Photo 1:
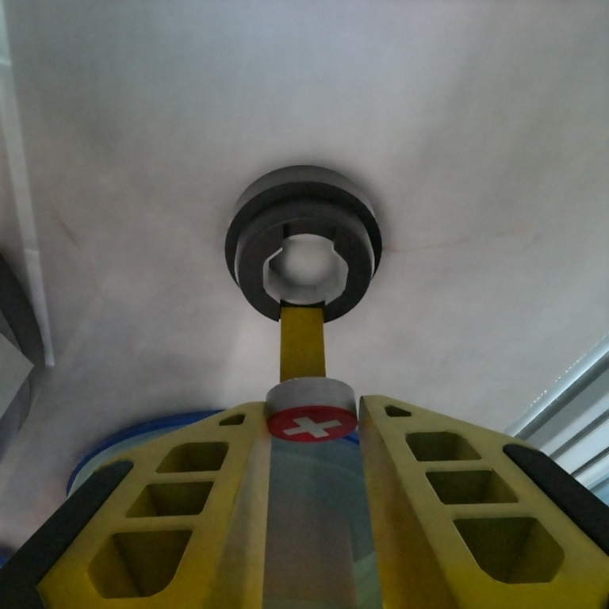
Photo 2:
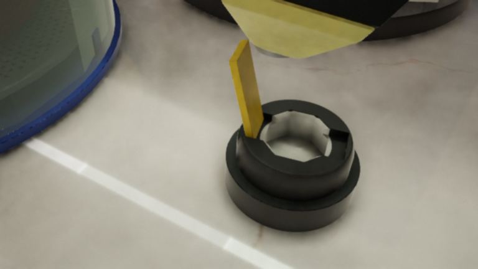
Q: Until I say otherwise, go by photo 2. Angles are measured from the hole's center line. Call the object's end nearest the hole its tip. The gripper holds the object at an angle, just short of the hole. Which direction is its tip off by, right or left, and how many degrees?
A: Right, 13 degrees
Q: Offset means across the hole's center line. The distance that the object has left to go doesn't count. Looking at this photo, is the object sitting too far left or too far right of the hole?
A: It's sitting too far left.
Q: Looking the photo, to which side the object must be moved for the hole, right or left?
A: Right
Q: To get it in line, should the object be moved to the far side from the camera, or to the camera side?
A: To the camera side, 0.7 mm.
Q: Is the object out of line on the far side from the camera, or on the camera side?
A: On the far side from the camera, 0.7 mm.
